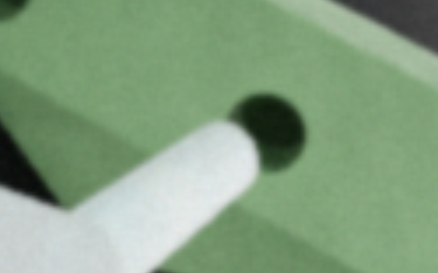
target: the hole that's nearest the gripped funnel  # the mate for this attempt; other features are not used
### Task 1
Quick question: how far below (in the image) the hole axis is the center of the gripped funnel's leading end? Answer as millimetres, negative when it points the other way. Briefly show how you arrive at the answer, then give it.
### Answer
Leading end at (224, 157), hole at (265, 133)
Gap along the axis ≈ 22.2 mm
Pushed straight in, it lands at (250, 119)
Its miss has a component of 12.5 px toward the top of the picture
Scale that way ≈ 6.41 px/mm
Offset = 12.5 / 6.41 = 2.0 mm
=> -2.0
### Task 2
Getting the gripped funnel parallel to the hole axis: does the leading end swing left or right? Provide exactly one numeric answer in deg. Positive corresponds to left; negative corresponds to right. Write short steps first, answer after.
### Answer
Leading end at (224, 157)
30 mm back along its center line: (121, 233)
If it were straight, that would be at (175, 225)
The difference has a component of 55.7 px left
At about 8.48 px/mm, that's 55.7 / 8.48 = 6.6 mm
Its rear end leans asin(6.6 / 30) = 13° that way, so its leading end points right
=> 13
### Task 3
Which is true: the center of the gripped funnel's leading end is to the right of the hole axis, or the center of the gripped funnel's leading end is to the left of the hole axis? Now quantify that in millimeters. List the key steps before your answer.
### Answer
Leading end at (224, 157), hole at (265, 133)
Gap along the axis ≈ 22.2 mm
Pushed straight in, it lands at (250, 119)
Its miss has a component of 14.7 px left
Scale that way ≈ 6.51 px/mm
Offset = 14.7 / 6.51 = 2.3 mm
=> 2.3 mm left
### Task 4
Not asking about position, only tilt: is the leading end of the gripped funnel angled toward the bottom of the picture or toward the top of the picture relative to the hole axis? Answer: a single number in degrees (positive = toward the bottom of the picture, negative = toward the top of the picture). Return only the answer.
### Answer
-3
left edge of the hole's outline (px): (225, 130)
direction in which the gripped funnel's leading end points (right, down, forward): [0.47, -0.14, 0.87]
